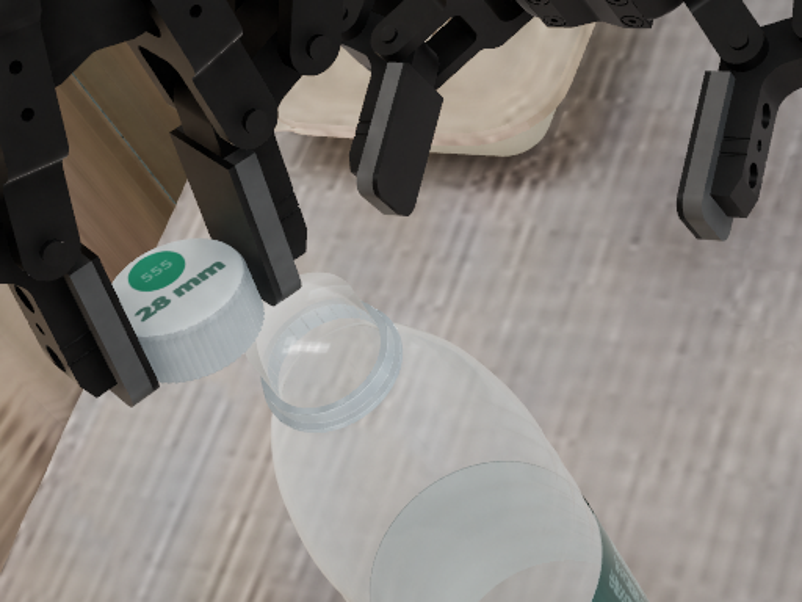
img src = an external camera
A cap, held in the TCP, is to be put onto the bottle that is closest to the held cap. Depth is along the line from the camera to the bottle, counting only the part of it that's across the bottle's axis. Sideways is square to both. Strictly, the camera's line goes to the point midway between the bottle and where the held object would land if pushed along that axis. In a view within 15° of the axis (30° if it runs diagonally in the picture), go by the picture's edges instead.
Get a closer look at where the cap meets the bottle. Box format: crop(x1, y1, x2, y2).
crop(0, 90, 480, 570)
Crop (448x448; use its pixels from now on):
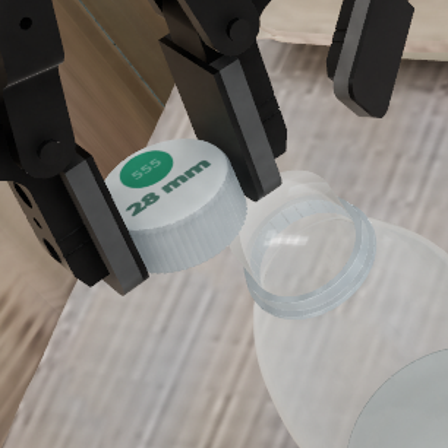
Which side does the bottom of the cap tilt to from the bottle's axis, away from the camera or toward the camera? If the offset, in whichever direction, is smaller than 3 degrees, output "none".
toward
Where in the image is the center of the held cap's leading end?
[181, 225]
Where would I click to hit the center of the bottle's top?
[280, 217]
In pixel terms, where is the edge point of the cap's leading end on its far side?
[154, 191]
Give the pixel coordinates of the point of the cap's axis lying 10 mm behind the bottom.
[166, 192]
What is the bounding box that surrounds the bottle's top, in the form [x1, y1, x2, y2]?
[226, 169, 334, 267]
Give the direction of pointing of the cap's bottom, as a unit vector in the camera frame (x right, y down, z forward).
[0.24, 0.73, 0.64]
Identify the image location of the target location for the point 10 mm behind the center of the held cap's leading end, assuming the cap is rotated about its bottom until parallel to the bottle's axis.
[160, 200]
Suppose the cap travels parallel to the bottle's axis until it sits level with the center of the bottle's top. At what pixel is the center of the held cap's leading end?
[192, 239]
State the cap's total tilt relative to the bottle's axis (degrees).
14 degrees
